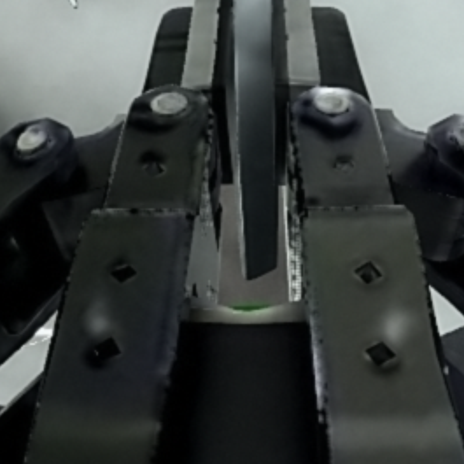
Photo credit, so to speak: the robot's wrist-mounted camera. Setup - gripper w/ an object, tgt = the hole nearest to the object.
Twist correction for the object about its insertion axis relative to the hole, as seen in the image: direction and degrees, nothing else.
clockwise 26°

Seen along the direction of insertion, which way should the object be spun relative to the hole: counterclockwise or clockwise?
It should be spun clockwise.

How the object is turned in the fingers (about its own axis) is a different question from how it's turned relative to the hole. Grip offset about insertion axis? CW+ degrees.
-28°

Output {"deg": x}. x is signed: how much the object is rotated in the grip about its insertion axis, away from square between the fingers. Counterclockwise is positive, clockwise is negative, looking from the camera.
{"deg": 28}

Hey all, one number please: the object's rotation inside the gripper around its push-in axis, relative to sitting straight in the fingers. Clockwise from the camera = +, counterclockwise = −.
-28°

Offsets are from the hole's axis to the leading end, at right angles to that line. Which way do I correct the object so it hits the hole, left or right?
left

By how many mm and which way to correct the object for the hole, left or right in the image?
4 mm left

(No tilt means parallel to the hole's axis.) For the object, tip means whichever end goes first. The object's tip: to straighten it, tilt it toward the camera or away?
Away, by 5°.

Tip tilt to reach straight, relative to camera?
5° away from the camera.
